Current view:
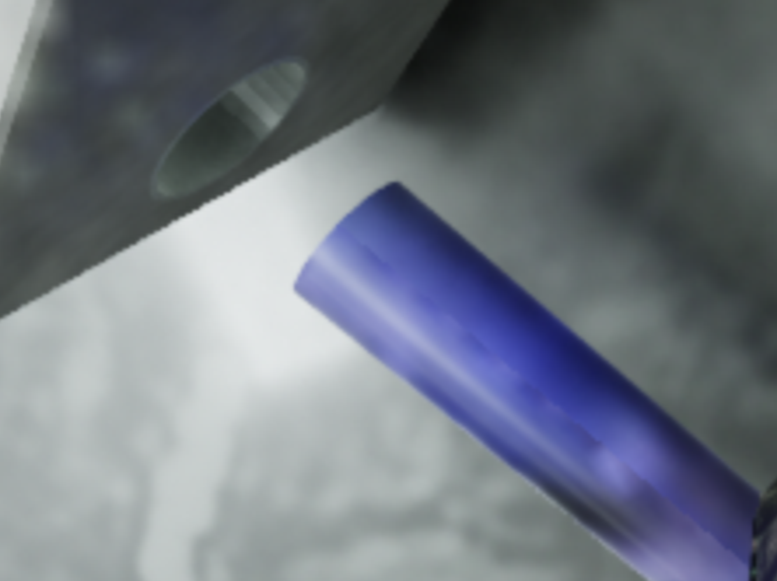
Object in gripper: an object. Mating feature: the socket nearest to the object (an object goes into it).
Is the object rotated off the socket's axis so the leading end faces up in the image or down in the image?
Down

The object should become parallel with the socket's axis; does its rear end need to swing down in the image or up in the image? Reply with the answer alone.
Down

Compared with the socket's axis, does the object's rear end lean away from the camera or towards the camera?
Towards

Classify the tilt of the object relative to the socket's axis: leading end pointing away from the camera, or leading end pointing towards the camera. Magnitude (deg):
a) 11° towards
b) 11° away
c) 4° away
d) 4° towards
c

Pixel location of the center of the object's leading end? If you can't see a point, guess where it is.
[345, 235]

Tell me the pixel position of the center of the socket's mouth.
[232, 129]

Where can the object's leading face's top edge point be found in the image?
[397, 178]

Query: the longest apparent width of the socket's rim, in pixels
187

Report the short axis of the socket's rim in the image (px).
60

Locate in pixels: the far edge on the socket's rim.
[252, 148]

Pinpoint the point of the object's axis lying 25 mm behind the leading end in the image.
[515, 373]

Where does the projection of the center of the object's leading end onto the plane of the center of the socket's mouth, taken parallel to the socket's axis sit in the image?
[233, 128]

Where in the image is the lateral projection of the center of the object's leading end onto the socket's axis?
[345, 236]
